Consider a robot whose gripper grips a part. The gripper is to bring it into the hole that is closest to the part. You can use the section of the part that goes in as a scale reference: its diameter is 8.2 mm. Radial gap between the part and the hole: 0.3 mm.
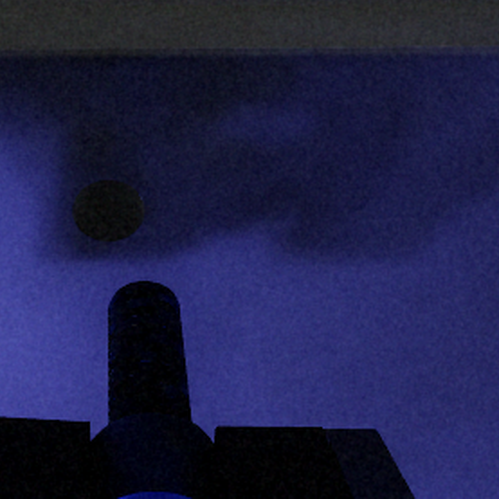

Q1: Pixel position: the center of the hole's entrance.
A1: (108, 211)
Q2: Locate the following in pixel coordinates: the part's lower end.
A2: (143, 306)
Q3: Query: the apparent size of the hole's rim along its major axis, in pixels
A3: 71 px
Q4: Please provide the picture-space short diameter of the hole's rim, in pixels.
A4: 60 px
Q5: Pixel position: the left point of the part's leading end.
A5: (107, 306)
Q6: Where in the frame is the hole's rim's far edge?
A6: (110, 241)
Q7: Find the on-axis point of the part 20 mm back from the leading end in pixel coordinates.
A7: (150, 462)
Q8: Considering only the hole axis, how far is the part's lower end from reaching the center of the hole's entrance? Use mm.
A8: 11.5 mm
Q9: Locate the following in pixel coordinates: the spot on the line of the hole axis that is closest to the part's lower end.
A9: (110, 274)
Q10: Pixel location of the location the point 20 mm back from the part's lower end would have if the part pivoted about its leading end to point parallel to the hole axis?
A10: (154, 462)
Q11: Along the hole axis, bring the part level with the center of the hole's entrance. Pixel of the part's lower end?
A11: (139, 240)
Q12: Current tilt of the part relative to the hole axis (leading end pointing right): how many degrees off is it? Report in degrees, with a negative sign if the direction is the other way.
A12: 1
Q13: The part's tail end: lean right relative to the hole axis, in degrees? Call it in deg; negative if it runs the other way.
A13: -1
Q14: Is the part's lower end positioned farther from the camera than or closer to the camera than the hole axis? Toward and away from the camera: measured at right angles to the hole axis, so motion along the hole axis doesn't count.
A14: Farther
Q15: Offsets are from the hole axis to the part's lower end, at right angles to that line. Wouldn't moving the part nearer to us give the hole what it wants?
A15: Yes
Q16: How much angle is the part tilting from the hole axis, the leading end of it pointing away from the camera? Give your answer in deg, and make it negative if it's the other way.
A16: 0
